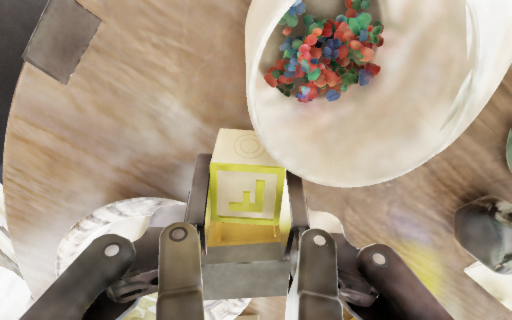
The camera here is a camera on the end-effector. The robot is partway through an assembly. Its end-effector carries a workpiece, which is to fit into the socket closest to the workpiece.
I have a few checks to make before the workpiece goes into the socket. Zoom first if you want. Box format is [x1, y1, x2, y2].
[130, 70, 380, 320]
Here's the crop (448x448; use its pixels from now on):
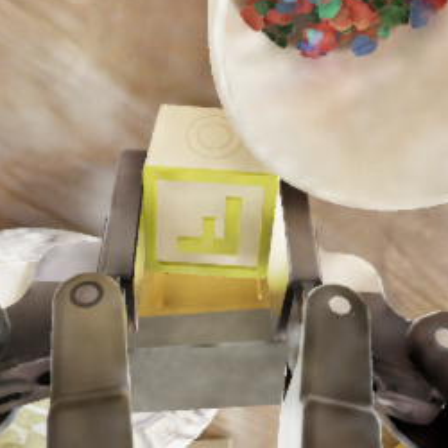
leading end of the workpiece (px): [209, 234]
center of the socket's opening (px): [206, 263]
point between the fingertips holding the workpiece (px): [208, 183]
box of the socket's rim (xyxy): [149, 225, 261, 307]
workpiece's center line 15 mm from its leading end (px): [212, 186]
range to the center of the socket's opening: 17.3 cm
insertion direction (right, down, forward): [0.07, 0.85, 0.53]
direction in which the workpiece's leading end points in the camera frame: [-0.07, 0.85, 0.52]
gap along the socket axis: 19.3 mm
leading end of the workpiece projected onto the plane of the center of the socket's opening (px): [215, 289]
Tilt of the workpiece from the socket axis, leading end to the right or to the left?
left
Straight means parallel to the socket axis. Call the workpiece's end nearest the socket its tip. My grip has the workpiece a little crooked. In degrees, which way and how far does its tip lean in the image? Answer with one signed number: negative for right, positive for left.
8°
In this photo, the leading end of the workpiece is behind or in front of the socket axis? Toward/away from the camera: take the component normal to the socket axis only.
in front
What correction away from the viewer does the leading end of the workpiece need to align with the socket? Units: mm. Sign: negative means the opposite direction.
11.2
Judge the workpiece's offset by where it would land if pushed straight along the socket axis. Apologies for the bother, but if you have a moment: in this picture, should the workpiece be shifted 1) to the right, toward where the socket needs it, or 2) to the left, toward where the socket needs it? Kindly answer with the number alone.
2
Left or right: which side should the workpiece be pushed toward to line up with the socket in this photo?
left
